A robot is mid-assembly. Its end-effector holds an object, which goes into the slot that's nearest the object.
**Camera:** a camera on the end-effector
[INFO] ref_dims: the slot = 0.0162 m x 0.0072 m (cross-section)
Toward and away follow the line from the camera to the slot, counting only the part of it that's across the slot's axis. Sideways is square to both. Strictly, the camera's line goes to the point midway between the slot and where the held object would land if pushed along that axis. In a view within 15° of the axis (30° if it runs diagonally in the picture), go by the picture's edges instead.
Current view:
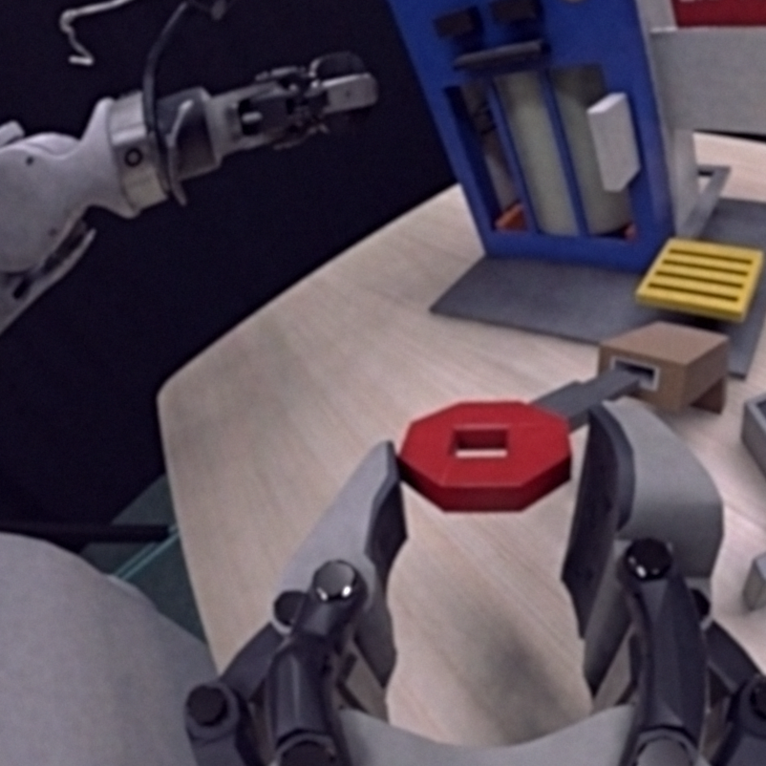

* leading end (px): x=628, y=376
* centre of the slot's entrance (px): x=633, y=373
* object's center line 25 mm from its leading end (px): x=583, y=400
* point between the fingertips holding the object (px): x=485, y=451
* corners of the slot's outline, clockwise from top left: x=614, y=358, x=656, y=368, x=653, y=388, x=612, y=377
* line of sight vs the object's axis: 38.2°
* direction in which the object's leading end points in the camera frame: [0.74, -0.30, 0.59]
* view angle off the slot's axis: 29.0°
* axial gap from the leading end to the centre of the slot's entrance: 4.9 mm
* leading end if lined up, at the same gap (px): x=627, y=376
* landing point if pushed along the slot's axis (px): x=634, y=373
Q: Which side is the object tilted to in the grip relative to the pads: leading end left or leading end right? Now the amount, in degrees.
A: 48.1° right
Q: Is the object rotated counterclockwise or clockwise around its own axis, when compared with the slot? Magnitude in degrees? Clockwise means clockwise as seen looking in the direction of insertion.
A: 0.2° clockwise
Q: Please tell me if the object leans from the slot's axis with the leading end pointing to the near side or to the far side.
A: near side
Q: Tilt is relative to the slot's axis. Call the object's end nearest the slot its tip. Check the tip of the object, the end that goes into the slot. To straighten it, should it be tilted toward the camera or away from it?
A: Away from it
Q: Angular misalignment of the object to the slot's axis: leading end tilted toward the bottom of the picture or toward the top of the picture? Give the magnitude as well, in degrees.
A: 0.6° up
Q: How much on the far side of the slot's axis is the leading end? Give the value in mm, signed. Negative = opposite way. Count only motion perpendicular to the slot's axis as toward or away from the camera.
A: -0.4
